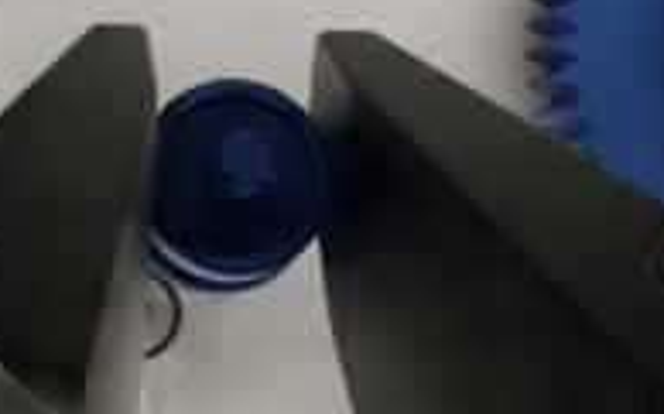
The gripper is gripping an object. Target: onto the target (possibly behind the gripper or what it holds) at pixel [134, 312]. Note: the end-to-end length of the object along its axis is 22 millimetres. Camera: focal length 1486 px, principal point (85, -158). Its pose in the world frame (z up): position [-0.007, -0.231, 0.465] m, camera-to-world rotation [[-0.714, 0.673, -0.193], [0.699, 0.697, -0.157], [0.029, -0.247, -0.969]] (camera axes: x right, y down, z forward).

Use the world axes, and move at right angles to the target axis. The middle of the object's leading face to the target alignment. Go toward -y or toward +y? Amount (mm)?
3 mm +y
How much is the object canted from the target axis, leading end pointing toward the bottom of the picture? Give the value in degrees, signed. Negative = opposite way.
6
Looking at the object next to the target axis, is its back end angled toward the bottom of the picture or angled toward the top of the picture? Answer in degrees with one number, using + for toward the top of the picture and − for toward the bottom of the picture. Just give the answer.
6
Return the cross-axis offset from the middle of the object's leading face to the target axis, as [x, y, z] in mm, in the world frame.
[10.2, 3.2, 0.0]
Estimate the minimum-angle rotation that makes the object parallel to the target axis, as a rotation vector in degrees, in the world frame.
[-5, 4, 0]
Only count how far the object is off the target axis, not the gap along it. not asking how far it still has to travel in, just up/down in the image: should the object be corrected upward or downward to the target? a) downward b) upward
a
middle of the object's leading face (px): (215, 200)
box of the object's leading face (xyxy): [121, 108, 308, 297]
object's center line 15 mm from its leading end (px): (237, 174)
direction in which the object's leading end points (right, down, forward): [-0.02, 0.34, 0.94]
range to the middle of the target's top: 13.8 cm
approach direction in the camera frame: [-0.03, 0.25, 0.97]
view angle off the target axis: 5°
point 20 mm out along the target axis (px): (150, 328)
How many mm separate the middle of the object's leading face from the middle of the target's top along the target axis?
Unclear when looking along the axis: about 8 to 23 mm. A side view would help.
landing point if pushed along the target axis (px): (189, 203)
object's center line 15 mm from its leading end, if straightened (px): (240, 197)
